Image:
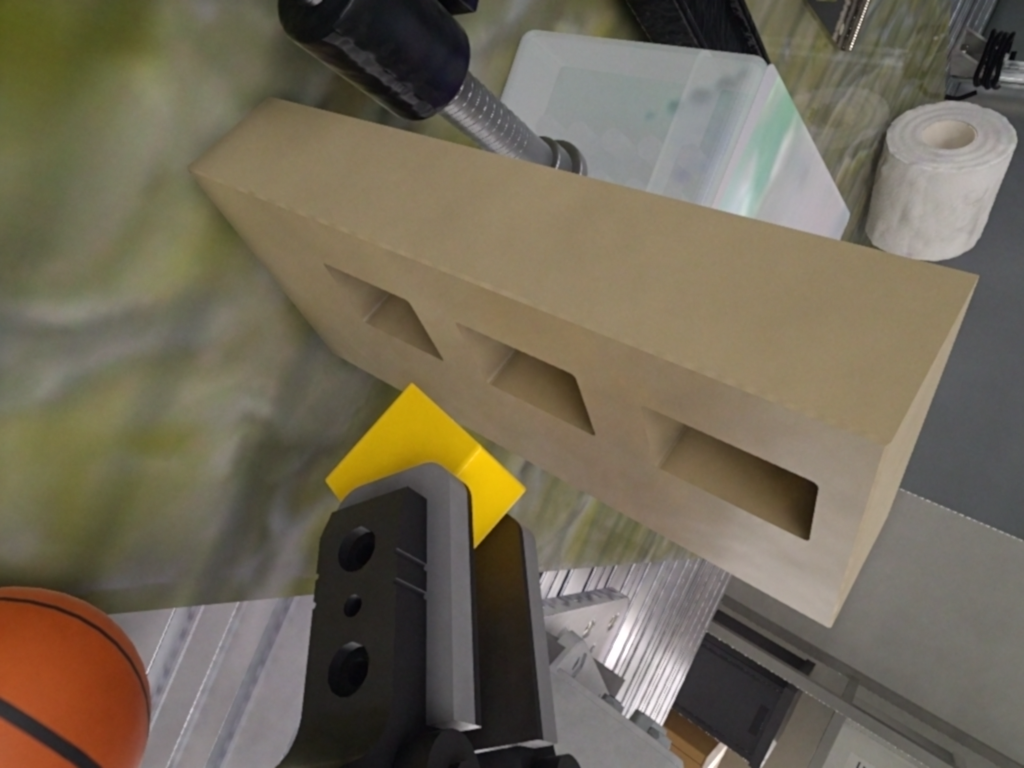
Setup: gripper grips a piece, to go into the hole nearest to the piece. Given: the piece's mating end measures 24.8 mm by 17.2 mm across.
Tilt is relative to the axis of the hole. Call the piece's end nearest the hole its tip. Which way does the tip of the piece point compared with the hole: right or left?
Right
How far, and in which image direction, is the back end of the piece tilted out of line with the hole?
4° to the left
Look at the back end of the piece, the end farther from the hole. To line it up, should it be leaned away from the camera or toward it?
Toward it
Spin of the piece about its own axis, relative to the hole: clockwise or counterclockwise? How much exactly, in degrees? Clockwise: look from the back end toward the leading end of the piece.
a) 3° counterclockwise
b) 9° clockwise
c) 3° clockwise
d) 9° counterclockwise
d
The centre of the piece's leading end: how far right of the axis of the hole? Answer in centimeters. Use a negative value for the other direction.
-0.20
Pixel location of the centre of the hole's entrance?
(525, 379)
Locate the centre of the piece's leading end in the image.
(468, 434)
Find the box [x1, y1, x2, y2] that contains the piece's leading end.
[409, 381, 528, 490]
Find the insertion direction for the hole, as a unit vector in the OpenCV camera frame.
[0.59, -0.74, 0.33]
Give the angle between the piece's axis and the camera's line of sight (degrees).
90°
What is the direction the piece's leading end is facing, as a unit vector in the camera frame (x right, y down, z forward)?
[0.68, -0.73, 0.10]
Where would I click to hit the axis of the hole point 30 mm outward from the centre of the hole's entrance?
(427, 503)
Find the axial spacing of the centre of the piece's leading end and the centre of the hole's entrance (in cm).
1.57 cm
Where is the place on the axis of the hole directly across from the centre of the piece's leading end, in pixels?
(475, 442)
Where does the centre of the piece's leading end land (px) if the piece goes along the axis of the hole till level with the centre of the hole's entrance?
(518, 371)
